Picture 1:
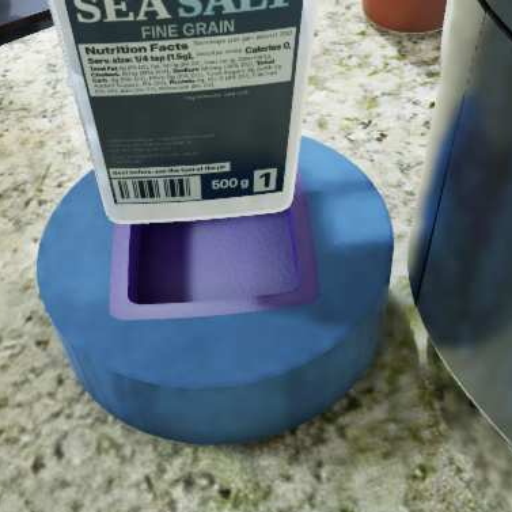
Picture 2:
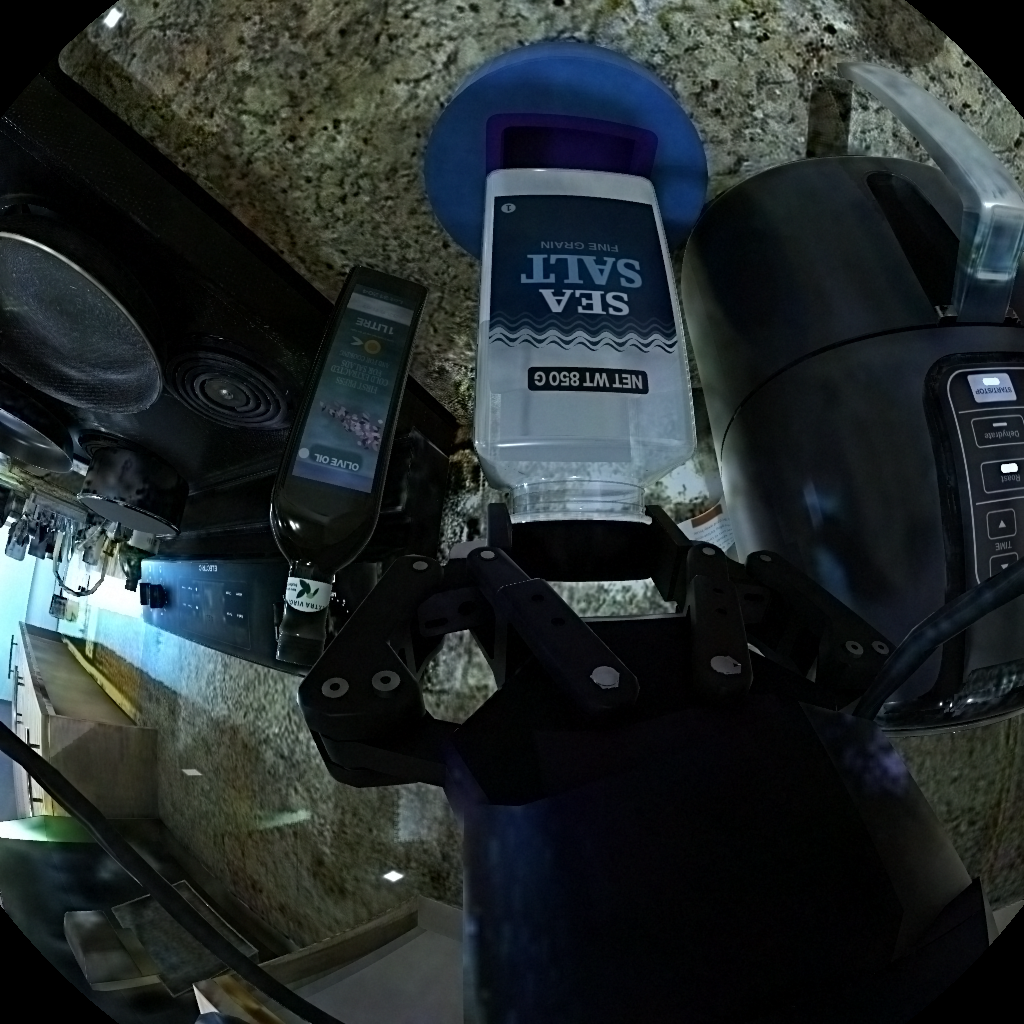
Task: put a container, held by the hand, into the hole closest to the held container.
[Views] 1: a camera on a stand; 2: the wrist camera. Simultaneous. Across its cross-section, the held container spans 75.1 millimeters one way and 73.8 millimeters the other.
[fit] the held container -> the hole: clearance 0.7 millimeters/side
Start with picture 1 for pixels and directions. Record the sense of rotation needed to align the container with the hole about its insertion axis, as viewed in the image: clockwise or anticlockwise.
clockwise
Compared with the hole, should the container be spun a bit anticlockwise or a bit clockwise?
clockwise
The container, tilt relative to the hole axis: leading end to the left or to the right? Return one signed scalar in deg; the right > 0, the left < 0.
-3
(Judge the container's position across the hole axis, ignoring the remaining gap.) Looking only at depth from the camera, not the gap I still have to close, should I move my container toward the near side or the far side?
Toward the near side.
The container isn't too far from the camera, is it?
Yes, it is.
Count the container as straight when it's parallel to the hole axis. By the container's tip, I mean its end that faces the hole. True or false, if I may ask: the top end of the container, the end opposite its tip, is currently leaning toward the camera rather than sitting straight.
True
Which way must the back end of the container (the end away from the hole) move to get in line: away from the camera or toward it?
Away from the camera
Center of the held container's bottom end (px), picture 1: [194, 148]
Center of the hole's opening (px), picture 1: [210, 235]
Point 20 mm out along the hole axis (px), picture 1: [206, 203]
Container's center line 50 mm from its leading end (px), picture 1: [188, 58]
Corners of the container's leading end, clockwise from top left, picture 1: [108, 89], [271, 76], [291, 214], [109, 228]
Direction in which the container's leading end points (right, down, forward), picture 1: [0.05, 0.46, 0.89]
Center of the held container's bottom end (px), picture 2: [564, 220]
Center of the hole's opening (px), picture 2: [566, 186]
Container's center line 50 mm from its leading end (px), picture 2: [570, 300]
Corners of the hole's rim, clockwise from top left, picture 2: [499, 123], [645, 139], [619, 244], [499, 232]
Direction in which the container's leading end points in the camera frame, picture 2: [0.01, -0.99, 0.12]
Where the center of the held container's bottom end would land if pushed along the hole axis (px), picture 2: [564, 179]
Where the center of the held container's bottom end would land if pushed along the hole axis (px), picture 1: [206, 227]
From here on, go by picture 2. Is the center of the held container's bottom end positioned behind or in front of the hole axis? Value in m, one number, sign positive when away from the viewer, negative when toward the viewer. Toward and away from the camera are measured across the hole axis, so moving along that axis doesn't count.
-0.0052
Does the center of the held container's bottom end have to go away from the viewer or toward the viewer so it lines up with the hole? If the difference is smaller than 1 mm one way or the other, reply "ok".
Away
